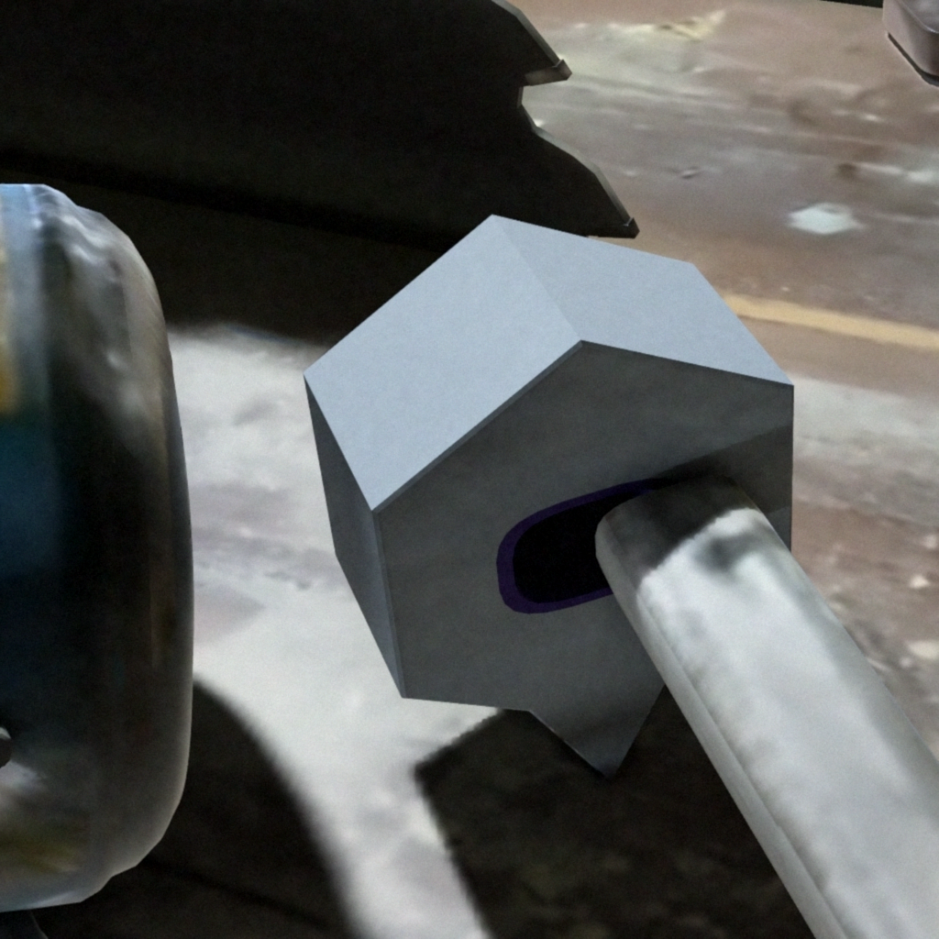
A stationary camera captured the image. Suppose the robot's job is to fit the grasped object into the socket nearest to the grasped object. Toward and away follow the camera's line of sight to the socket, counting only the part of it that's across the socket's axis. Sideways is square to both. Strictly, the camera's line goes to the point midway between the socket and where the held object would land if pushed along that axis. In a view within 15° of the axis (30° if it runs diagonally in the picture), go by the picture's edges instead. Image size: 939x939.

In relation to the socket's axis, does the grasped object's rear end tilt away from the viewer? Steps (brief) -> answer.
If it were straight, the grasped object would be seen about 46° from end-on
It's seen about 50° from end-on
Its rear end leans 50 - 46 = 4° away from the viewer, so its leading end points toward the viewer
So: yes
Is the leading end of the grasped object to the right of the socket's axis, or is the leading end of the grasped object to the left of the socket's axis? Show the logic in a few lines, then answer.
Leading end at (665, 520), socket at (595, 546)
Gap along the axis ≈ 2.3 mm
Pushed straight in, it lands at (659, 511)
Its miss has a component of 72.8 px to the right
Scale that way ≈ 6.21 px/mm
Offset = 72.8 / 6.21 = 11.7 mm
So: right
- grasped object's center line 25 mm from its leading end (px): (735, 625)
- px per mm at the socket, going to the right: 6.2
